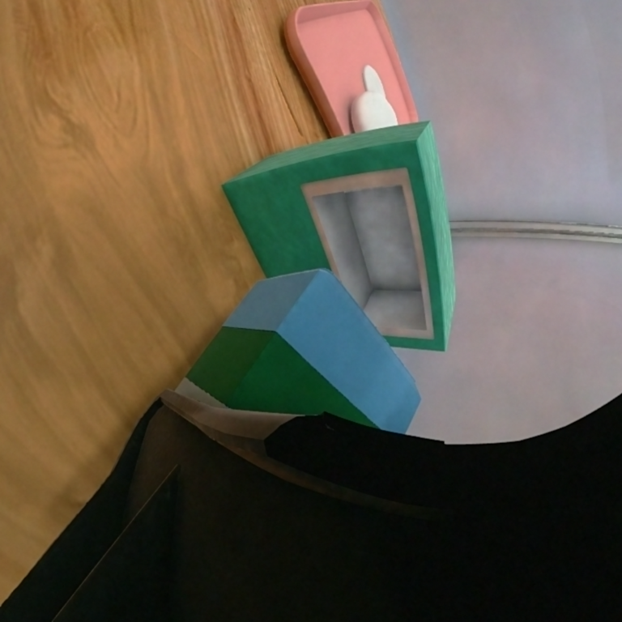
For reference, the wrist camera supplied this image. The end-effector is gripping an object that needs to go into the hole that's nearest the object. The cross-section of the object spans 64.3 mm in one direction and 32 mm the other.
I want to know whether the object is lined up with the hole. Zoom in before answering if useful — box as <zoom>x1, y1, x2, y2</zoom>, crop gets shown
<zoom>220, 100, 590, 470</zoom>
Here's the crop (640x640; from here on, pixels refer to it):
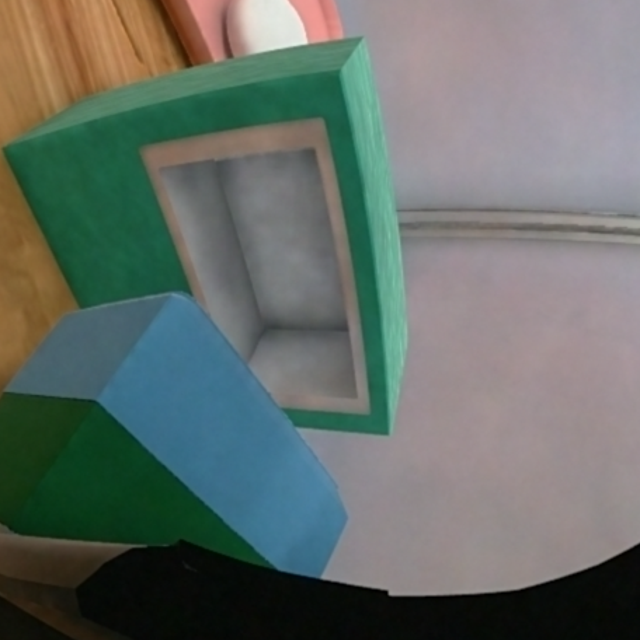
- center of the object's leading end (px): [227, 403]
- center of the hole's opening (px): [269, 291]
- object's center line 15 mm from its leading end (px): [190, 466]
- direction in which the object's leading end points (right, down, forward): [0.51, -0.75, 0.41]
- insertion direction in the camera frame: [0.43, -0.67, 0.61]
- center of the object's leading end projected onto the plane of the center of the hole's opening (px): [274, 305]
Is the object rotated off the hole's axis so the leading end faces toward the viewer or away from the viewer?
toward
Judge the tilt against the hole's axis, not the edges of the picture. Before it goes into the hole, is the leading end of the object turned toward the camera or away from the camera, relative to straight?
toward
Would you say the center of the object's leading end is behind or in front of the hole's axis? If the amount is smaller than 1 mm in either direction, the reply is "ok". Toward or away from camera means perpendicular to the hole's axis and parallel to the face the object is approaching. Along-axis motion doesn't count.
behind
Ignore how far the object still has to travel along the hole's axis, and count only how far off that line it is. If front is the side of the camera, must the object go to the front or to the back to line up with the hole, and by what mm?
To the front, 3 mm.
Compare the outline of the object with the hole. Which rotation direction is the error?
Counterclockwise
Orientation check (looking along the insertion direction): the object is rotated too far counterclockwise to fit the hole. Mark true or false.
True
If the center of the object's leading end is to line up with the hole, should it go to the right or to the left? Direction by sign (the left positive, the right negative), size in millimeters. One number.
3
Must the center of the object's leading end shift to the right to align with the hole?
no
